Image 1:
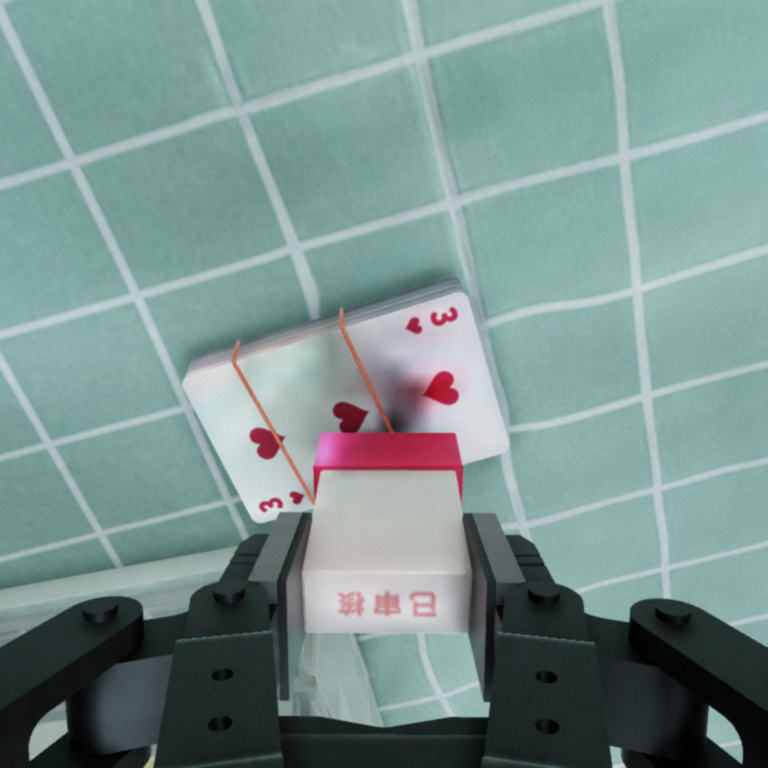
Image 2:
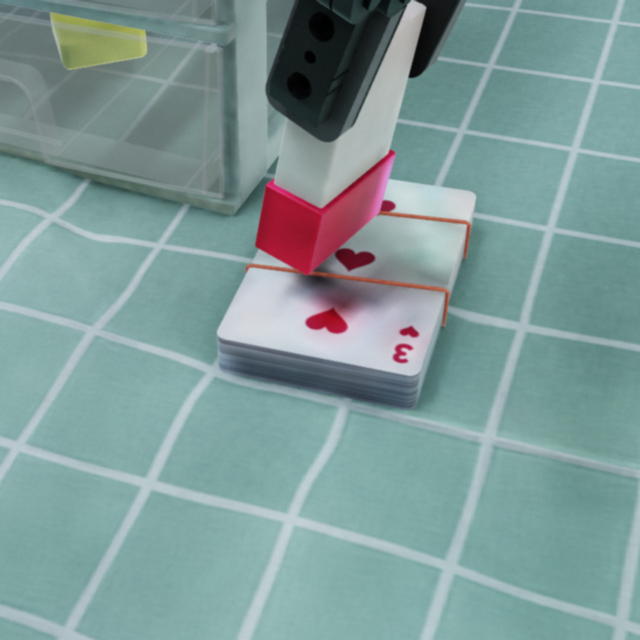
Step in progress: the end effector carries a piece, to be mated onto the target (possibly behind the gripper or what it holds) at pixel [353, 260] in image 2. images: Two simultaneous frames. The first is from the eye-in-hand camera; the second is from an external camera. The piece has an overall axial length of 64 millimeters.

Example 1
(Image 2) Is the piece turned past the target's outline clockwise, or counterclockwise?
clockwise
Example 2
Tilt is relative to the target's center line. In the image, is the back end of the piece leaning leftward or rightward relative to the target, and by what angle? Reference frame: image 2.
Rightward, 8.9°
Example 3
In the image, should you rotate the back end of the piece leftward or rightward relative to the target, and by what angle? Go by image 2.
Leftward, 8.9°
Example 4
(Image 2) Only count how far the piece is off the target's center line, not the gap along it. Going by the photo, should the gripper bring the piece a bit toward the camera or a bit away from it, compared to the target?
A bit away from the camera, 5.4 mm.
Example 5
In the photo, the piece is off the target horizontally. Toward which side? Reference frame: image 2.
The left side
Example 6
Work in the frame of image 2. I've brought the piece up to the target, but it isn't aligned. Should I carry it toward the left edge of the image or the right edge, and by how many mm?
The right edge, 10.2 mm
